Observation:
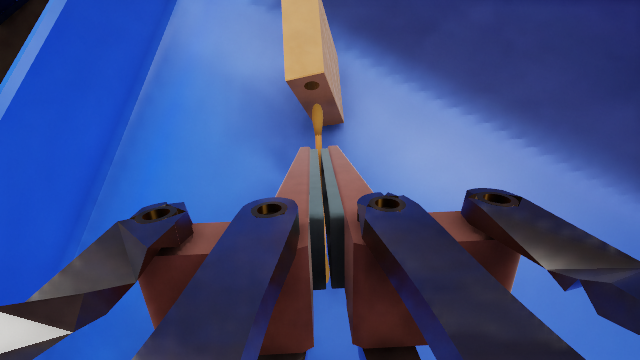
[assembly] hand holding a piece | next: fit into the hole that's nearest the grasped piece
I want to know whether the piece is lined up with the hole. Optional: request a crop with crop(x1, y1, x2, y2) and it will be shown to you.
crop(260, 50, 370, 160)
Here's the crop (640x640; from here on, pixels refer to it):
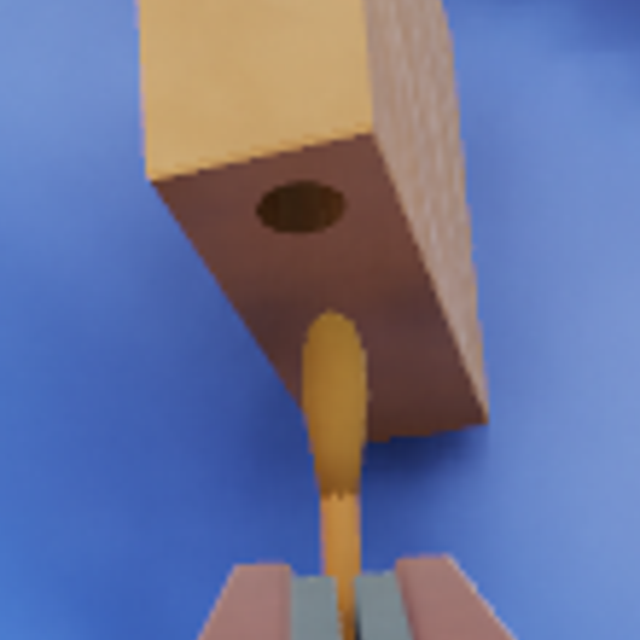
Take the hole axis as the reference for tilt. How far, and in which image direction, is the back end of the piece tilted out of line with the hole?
2° to the left
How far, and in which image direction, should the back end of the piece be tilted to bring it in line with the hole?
2° to the right
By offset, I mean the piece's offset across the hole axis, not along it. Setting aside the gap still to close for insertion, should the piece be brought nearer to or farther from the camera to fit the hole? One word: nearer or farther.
nearer
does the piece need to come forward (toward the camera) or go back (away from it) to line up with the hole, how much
forward, 8.6 mm
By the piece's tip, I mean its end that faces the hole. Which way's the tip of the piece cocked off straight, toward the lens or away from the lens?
Toward
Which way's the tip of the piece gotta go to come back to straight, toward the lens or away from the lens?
Away
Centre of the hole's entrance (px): (301, 208)
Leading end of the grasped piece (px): (331, 314)
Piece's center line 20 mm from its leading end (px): (343, 587)
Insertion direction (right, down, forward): [-0.07, -0.97, 0.23]
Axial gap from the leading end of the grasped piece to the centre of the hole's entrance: 3.2 mm
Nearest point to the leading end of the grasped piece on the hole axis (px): (304, 251)
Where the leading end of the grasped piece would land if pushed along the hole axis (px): (328, 274)
